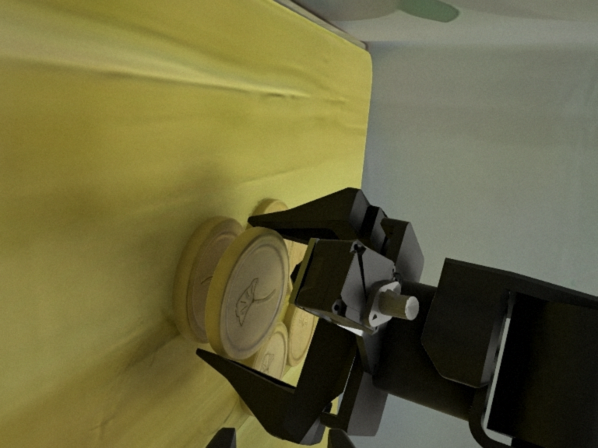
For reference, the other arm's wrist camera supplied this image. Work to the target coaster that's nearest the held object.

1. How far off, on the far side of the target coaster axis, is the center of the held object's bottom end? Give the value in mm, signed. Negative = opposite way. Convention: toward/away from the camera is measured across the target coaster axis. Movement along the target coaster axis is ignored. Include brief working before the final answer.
Leading end at [245, 291], target coaster at [221, 280]
Gap along the axis ≈ 20.0 mm
Pushed straight on, it lands at [215, 284]
Its miss has a component of 4.3 px towards the camera
Scale that way ≈ 0.75 px/mm
Offset = 4.3 / 0.75 = 5.7 mm
Final answer: -5.7
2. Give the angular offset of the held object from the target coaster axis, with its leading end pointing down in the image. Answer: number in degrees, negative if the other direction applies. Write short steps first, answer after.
Leading end at [245, 291]
10 mm back along its center line: [259, 295]
If it were straight, that would be at [260, 294]
The difference has a component of 1.0 px down in the image
At about 1.72 px/mm, that's 1.0 / 1.72 = 0.6 mm
Its rear end leans asin(0.6 / 10) = 3° that way, so its leading end points up in the image
Final answer: -3
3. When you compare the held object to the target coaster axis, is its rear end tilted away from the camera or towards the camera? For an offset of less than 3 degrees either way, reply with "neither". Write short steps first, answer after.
If it were straight, the held object would be seen about 66° from end-on
It's seen about 61° from end-on
Its rear end leans 66 - 61 = 5° towards the camera, so its leading end points away from the camera
Final answer: Towards
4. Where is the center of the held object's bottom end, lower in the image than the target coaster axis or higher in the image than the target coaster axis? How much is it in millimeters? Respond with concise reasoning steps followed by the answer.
Leading end at [245, 291], target coaster at [221, 280]
Gap along the axis ≈ 20.0 mm
Pushed straight on, it lands at [215, 284]
Its miss has a component of 5.5 px down in the image
Scale that way ≈ 1.64 px/mm
Offset = 5.5 / 1.64 = 3.4 mm
Final answer: 3.4 mm lower
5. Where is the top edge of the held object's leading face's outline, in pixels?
[263, 227]
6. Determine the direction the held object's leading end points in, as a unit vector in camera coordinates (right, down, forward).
[-0.89, -0.19, 0.42]
